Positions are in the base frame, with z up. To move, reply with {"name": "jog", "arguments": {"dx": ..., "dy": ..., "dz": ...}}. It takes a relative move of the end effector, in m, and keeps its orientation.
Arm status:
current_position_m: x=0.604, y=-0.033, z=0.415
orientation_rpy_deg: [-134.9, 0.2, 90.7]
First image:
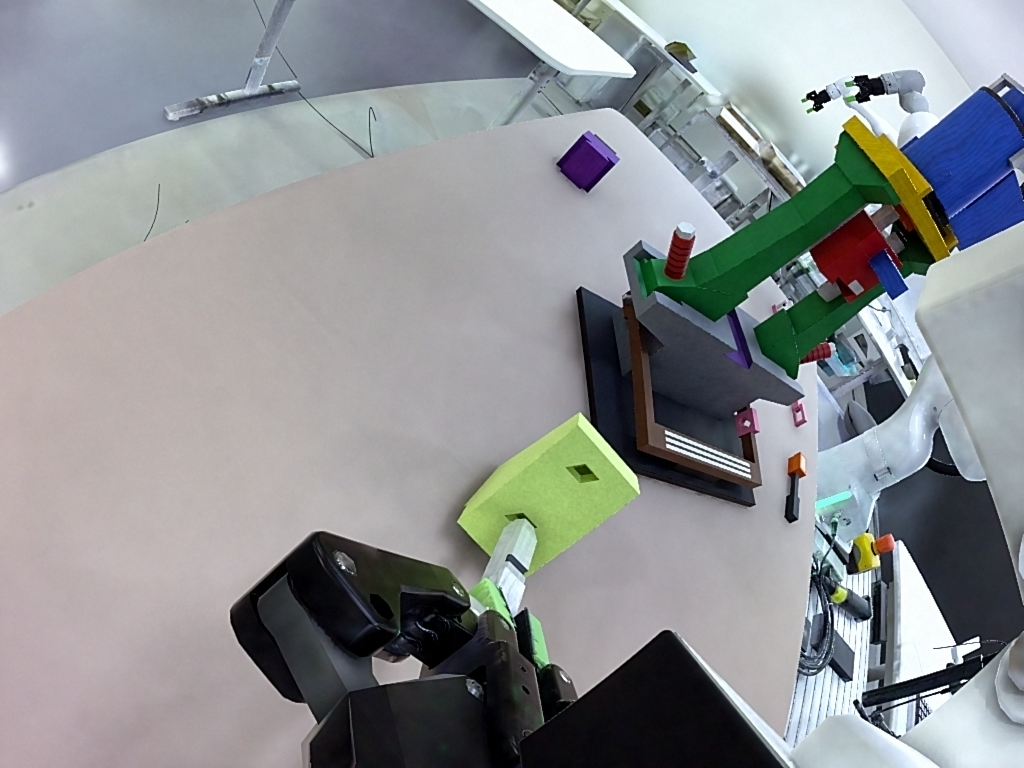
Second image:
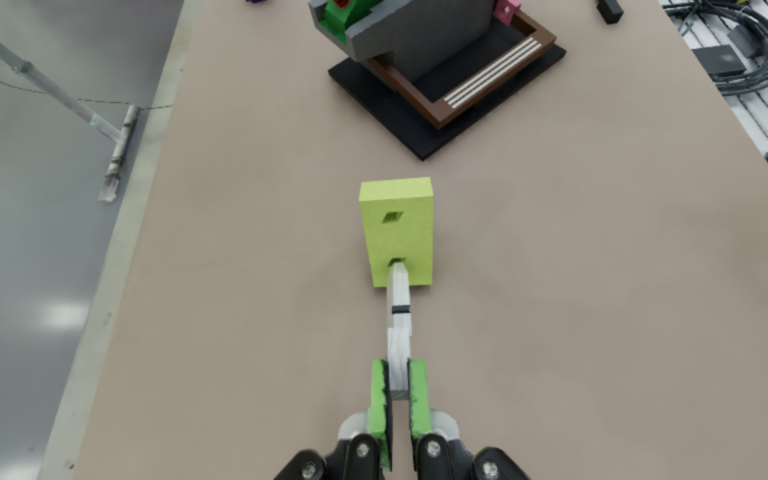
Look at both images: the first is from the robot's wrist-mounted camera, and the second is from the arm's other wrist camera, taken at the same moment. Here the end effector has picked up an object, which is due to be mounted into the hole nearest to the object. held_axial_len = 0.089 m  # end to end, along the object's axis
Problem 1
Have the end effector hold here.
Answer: {"name": "jog", "arguments": {"dx": 0.000, "dy": 0.000, "dz": 0.000}}
